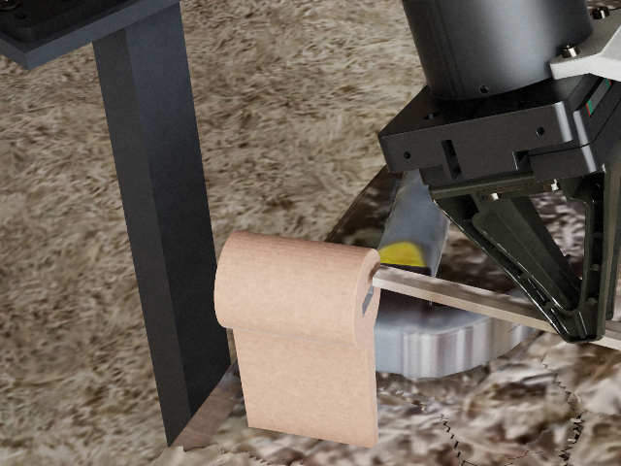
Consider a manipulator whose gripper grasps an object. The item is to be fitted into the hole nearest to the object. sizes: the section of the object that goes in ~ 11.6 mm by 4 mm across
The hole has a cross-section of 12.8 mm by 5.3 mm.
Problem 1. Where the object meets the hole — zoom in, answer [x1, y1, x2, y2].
[320, 190, 490, 360]
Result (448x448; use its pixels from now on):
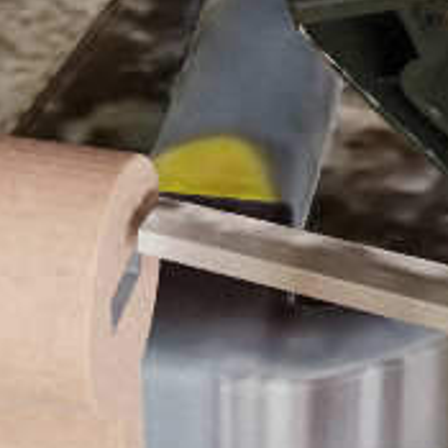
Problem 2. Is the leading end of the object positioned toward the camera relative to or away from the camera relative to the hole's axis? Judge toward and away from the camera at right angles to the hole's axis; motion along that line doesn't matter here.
Toward
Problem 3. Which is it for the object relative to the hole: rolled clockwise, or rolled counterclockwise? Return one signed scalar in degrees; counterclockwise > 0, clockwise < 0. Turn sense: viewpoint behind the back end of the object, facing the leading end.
-12
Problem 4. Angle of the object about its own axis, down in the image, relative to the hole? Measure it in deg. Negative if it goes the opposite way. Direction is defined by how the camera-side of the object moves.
-12
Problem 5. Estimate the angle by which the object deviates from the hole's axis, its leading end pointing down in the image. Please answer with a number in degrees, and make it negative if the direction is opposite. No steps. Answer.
-6
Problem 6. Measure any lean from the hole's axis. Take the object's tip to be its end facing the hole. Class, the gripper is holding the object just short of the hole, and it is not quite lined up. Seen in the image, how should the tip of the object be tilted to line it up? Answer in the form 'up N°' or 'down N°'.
down 6°
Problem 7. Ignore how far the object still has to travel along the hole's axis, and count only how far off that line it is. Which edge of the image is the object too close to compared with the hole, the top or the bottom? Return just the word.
top
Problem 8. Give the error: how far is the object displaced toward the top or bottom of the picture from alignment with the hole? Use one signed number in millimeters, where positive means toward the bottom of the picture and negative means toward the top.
-9 mm
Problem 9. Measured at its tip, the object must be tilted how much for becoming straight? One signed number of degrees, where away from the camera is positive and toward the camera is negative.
-3°
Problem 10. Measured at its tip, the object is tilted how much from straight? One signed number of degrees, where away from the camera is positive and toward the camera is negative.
+3°
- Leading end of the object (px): (146, 223)
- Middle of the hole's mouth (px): (126, 285)
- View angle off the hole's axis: 76°
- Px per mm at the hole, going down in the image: 7.0
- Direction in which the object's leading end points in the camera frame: [-0.91, -0.22, 0.34]
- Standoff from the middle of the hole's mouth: 2 mm
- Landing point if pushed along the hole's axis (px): (130, 220)
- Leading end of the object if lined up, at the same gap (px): (142, 288)
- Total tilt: 7°
